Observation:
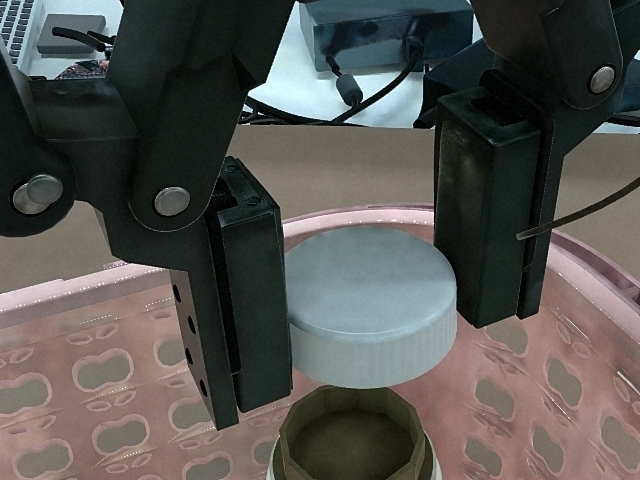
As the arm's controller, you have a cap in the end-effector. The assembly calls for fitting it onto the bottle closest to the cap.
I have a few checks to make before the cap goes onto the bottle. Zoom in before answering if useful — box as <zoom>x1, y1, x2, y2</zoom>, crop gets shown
<zoom>190, 130, 540, 480</zoom>
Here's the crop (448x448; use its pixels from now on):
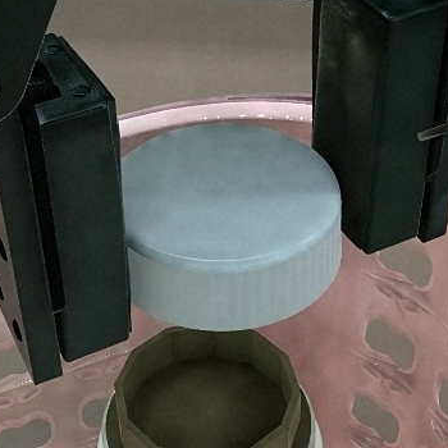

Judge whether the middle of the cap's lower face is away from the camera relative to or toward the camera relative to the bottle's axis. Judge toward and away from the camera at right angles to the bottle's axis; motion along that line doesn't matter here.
away

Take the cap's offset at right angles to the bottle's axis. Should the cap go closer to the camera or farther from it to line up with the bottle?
Closer

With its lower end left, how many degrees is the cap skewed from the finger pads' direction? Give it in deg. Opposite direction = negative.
1

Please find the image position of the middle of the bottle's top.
x=206, y=386

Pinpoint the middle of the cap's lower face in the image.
x=222, y=247

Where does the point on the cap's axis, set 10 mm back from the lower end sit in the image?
x=221, y=200

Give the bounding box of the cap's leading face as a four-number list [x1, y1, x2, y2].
[105, 177, 340, 332]

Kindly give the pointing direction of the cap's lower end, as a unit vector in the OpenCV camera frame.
[0.05, 0.82, 0.57]

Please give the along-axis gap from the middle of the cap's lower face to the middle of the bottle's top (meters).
0.029 m

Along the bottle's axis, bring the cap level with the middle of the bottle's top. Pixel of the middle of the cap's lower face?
x=226, y=371

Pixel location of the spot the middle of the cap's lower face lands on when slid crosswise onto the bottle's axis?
x=200, y=262

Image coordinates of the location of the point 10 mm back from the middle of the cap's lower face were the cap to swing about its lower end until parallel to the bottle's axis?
x=220, y=200
